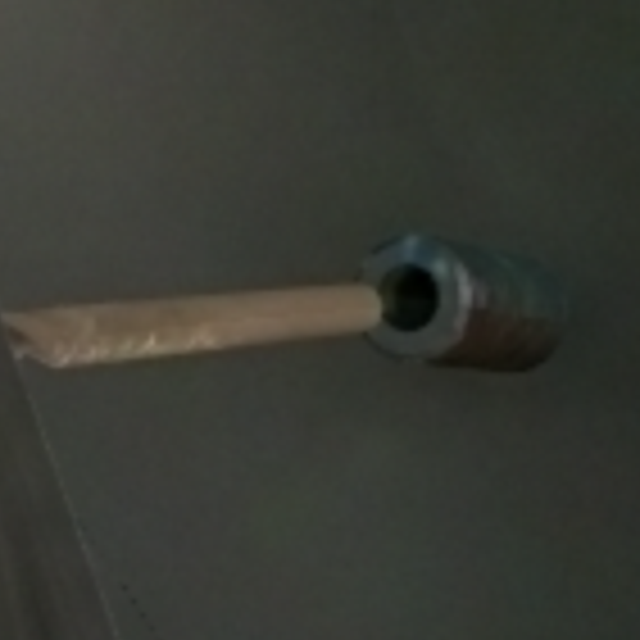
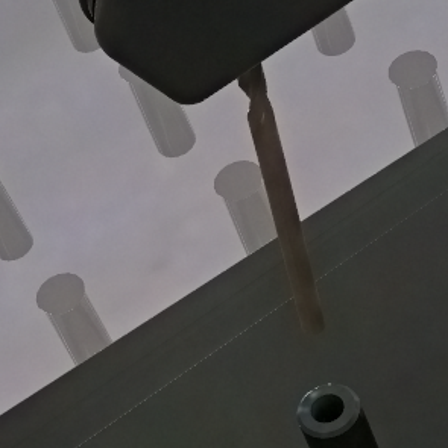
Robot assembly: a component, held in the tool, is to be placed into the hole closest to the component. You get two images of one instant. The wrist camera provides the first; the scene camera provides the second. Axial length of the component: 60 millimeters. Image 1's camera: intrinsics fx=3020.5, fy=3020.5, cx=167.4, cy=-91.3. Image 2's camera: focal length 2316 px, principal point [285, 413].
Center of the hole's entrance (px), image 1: [408, 297]
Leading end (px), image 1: [361, 307]
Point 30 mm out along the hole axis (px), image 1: [127, 254]
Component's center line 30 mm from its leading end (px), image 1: [51, 339]
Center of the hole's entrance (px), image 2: [327, 408]
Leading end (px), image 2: [313, 326]
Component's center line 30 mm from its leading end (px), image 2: [261, 117]
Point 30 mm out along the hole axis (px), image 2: [246, 221]
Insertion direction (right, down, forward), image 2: [0.25, 0.55, 0.80]
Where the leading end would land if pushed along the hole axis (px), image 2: [340, 389]
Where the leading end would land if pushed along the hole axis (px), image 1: [448, 319]
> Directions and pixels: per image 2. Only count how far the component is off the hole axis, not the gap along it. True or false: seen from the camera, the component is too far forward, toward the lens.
False
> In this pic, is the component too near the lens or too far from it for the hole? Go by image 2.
Too far
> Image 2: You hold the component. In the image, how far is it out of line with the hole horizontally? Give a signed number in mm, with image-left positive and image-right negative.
-1.9 mm
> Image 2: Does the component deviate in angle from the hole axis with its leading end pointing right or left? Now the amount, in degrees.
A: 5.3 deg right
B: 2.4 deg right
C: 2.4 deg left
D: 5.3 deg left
D
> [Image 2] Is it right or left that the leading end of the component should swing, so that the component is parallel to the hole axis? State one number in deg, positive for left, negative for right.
-5.3
